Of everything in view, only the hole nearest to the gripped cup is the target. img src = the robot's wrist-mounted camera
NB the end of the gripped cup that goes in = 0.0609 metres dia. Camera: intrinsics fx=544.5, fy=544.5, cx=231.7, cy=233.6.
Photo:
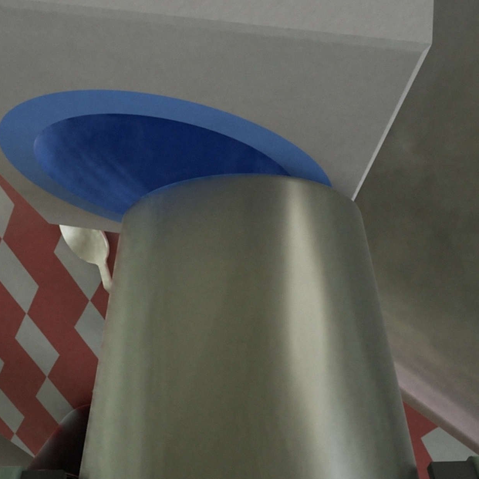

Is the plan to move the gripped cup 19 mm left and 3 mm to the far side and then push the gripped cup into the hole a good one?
Not yet. Tilt the gripped cup's back end 9 degrees left and 4 degrees to the far side, pivoting on its leading end. Then make that move, and slide it straight in.
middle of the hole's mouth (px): (168, 184)
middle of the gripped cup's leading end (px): (241, 227)
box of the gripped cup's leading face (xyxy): [121, 172, 361, 264]
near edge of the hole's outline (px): (168, 119)
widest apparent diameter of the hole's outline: 271 px
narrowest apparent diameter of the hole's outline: 105 px
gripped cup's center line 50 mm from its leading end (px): (247, 463)
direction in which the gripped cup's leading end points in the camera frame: [-0.02, -0.93, 0.37]
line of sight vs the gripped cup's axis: 68 degrees
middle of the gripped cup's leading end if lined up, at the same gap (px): (161, 218)
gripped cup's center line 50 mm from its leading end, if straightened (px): (205, 459)
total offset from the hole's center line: 19 mm
